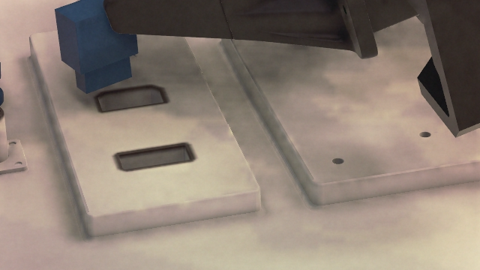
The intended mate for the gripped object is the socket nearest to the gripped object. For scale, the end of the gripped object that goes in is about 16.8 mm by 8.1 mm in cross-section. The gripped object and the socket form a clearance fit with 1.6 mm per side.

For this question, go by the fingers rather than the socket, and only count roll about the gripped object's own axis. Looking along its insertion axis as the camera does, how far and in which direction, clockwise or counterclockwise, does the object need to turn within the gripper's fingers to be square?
It needs to turn 21.5° clockwise in the fingers.

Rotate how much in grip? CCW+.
-21.5°

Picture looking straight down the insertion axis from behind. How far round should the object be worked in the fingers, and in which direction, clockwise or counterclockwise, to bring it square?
21.5° clockwise

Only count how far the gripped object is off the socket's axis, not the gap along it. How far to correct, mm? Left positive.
-8.2 mm

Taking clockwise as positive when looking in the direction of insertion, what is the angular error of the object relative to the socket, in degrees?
-21.8°

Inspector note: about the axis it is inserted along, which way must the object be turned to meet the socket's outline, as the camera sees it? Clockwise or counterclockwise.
clockwise

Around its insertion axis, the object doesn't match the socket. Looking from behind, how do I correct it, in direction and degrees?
Clockwise by 21.8°

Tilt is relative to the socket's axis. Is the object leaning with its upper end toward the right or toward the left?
Its upper end is leaning toward the left.

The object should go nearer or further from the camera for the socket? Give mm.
Further, 1.2 mm.
